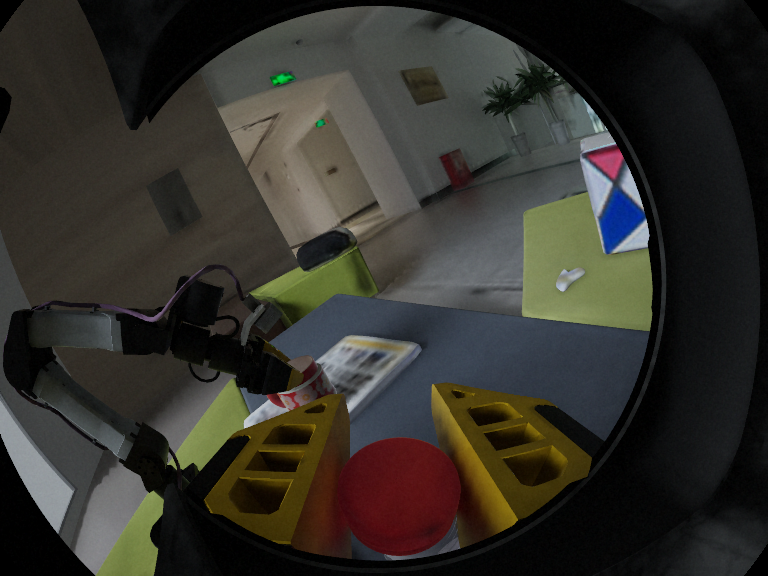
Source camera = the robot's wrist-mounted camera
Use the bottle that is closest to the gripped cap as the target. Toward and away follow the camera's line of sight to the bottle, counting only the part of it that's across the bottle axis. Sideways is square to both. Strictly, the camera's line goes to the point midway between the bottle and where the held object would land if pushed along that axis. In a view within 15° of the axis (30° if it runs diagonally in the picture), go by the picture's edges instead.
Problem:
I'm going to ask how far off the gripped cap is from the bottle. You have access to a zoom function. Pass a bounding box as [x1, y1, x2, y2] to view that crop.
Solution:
[310, 386, 500, 576]
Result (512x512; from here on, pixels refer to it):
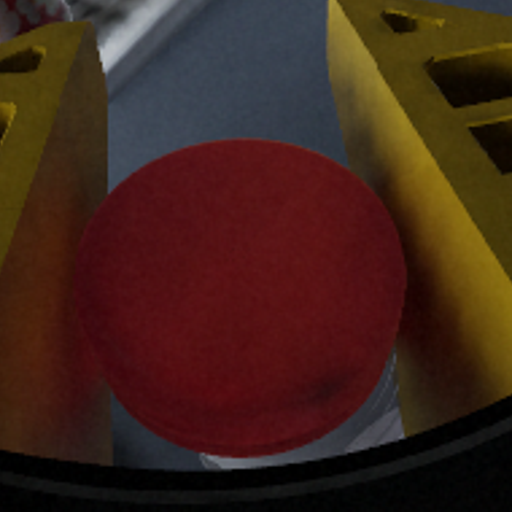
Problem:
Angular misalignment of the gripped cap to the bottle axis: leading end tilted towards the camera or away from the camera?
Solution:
away
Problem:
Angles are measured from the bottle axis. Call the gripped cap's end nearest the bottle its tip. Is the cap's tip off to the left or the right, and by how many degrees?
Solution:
The left, 15°
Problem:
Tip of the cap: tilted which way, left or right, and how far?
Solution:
15° to the left
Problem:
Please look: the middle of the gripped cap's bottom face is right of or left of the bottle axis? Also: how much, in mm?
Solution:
left, 0.1 mm
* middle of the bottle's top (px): (271, 352)
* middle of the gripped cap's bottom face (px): (243, 327)
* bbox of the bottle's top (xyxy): [159, 251, 393, 463]
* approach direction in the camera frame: [0.45, 0.84, 0.31]
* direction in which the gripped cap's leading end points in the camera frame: [0.07, 0.89, 0.44]
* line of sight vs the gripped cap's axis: 24 deg
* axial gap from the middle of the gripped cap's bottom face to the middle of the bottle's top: 7.1 mm
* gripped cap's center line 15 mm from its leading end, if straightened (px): (177, 260)
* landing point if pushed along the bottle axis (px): (270, 352)
